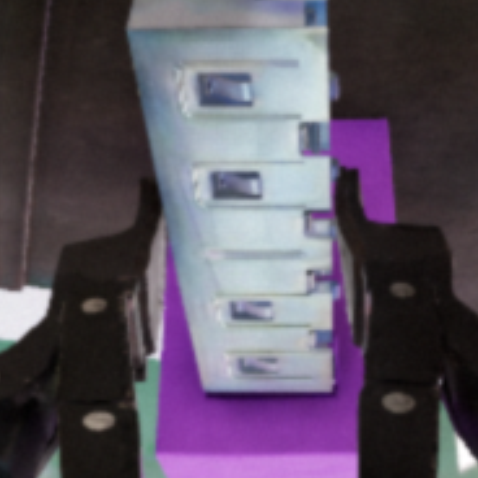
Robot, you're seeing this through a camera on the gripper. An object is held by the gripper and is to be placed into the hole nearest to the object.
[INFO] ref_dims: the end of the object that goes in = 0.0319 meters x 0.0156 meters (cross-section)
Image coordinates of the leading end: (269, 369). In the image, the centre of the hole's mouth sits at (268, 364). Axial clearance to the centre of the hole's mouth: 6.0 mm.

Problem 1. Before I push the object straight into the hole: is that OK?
No. Swing the object's rear end 11 degrees closer to the camera, pivoting on its leading end. Shift the object 4 mm farther from the camera. Then slide it straight in.

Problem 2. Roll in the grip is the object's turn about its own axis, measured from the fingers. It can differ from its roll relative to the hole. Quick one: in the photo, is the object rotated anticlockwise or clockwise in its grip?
It's rotated clockwise in its grip.

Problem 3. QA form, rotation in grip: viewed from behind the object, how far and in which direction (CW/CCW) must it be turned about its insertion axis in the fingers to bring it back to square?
3° CCW

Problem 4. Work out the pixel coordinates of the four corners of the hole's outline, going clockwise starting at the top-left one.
(201, 331), (337, 330), (339, 398), (198, 399)

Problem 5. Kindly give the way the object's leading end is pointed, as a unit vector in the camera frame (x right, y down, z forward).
[0.05, 0.74, 0.68]

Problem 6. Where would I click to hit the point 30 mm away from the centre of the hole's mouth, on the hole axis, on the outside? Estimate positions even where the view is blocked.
(264, 317)

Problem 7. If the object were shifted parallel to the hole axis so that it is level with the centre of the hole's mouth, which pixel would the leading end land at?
(270, 377)
